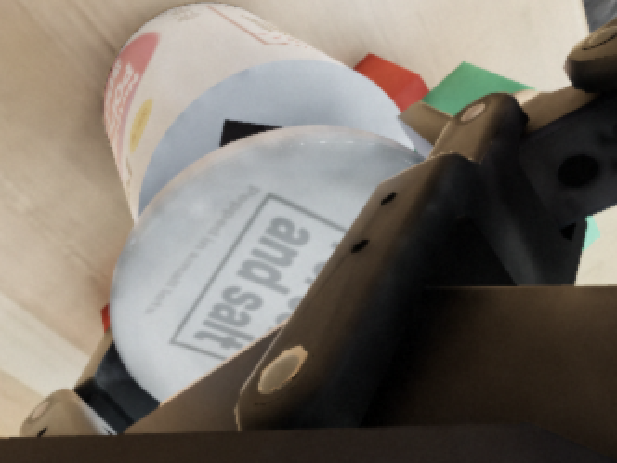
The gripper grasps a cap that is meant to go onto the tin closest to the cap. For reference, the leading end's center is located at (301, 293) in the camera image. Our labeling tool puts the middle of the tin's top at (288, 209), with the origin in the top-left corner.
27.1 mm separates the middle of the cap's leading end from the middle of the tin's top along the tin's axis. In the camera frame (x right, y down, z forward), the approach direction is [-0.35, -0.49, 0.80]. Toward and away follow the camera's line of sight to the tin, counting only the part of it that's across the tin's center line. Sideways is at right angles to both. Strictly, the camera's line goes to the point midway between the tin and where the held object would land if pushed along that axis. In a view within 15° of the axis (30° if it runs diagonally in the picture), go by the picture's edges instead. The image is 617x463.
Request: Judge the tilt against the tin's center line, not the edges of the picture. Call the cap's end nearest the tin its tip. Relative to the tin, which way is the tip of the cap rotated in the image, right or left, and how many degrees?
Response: Right, 11 degrees
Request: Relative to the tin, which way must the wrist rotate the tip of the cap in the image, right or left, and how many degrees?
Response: Left, 11 degrees
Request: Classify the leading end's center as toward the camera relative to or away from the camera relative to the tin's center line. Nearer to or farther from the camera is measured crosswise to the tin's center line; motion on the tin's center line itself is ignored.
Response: away
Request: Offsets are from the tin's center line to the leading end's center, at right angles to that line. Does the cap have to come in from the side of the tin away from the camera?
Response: Yes
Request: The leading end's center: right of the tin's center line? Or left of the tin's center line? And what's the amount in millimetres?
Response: left, 9 mm
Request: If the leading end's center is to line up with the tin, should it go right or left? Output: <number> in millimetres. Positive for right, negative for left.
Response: 9
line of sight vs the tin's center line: 33°
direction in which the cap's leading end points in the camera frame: [-0.18, -0.55, 0.81]
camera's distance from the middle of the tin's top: 15.0 cm
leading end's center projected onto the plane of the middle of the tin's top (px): (262, 236)
